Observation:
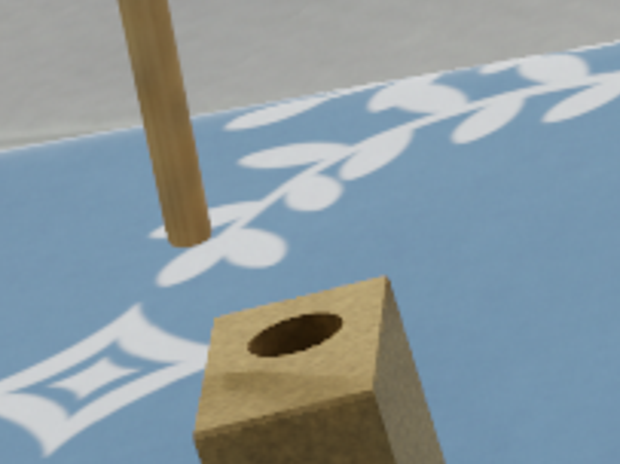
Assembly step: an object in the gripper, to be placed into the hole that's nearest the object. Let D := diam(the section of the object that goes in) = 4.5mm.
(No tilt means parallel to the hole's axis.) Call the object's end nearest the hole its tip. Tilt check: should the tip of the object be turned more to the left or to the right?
right
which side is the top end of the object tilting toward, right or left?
right
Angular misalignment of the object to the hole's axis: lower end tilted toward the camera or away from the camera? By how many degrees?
3 degrees toward
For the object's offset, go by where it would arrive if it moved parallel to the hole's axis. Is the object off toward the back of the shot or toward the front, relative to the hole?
Toward the front
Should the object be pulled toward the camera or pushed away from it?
pushed
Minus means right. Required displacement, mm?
-7 mm
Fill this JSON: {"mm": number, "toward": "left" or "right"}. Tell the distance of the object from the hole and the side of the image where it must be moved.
{"mm": 7, "toward": "right"}
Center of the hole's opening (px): (295, 334)
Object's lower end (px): (191, 242)
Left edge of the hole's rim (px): (247, 349)
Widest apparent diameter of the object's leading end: 46 px
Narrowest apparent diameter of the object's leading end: 13 px
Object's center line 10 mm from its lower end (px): (170, 139)
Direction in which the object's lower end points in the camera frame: [0.18, 0.94, 0.29]
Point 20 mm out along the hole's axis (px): (234, 139)
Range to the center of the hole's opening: 65.7 cm
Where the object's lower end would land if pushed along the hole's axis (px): (230, 367)
